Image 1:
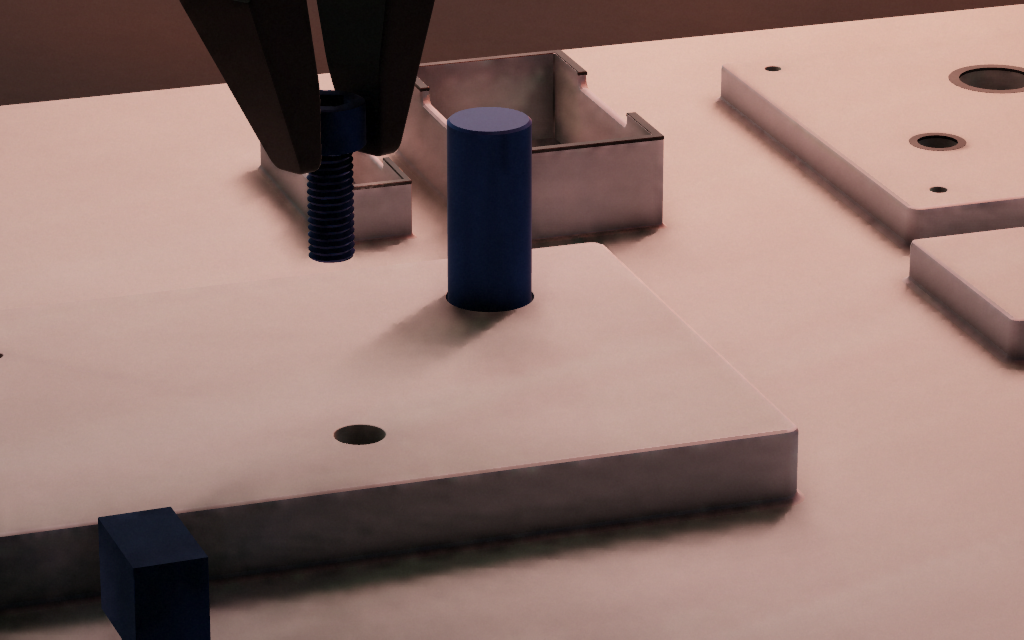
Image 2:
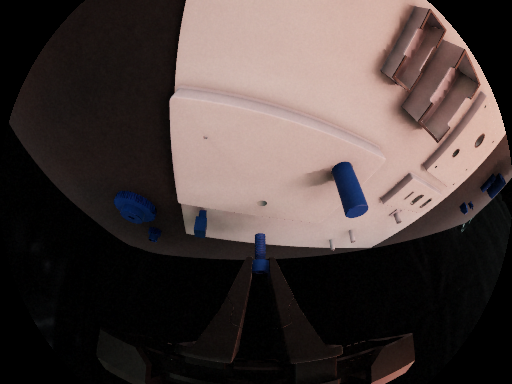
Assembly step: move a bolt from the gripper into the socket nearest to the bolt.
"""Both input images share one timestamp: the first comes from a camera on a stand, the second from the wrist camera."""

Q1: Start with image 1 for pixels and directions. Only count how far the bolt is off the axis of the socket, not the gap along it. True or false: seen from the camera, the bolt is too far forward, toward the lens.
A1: False
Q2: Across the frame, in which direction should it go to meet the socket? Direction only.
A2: right
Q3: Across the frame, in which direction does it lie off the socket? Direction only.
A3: left
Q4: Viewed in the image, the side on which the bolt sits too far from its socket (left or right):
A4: Left
